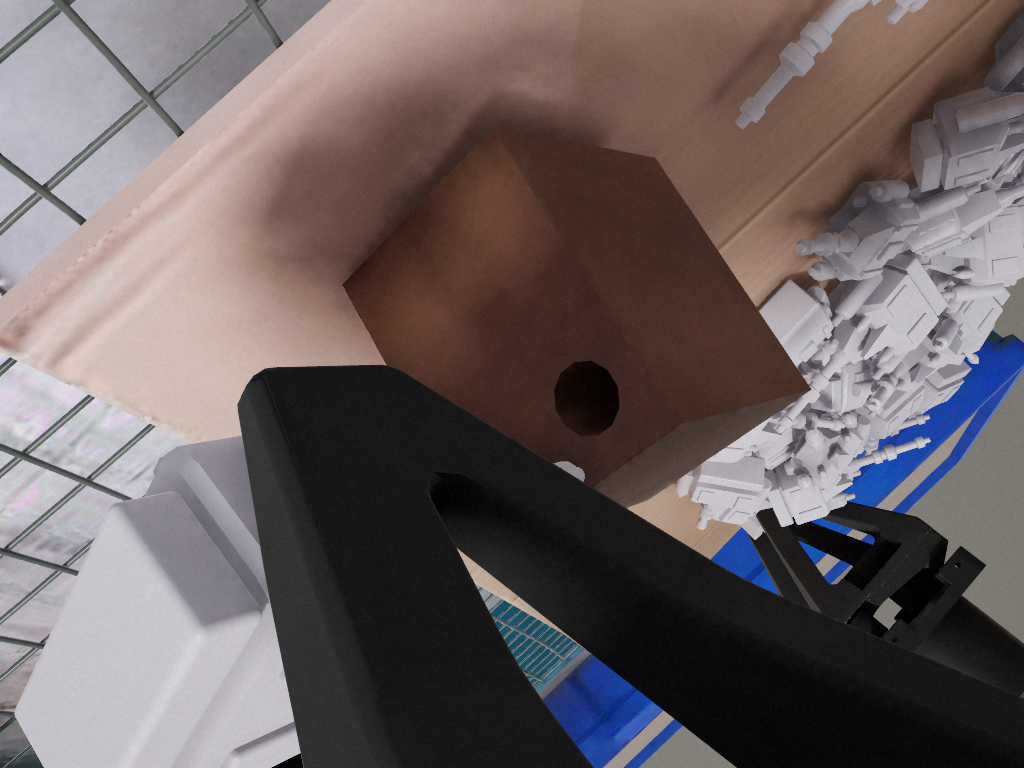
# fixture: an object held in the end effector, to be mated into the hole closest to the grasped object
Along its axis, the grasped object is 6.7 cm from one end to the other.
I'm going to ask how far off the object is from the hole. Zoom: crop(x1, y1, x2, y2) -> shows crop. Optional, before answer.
crop(440, 350, 780, 690)
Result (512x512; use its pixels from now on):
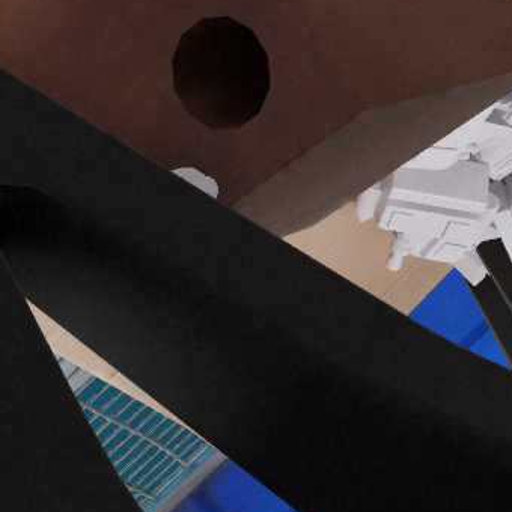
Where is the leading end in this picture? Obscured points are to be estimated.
(207, 189)
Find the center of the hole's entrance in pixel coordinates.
(220, 73)
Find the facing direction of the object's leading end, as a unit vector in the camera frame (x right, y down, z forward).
[0.59, -0.09, 0.80]
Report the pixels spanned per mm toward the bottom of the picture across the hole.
11.3
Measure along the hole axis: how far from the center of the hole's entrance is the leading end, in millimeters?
10.7 mm
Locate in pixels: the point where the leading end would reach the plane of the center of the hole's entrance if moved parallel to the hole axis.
(271, 169)
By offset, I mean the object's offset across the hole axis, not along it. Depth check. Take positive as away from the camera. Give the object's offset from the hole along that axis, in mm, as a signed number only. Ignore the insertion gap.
-2.7
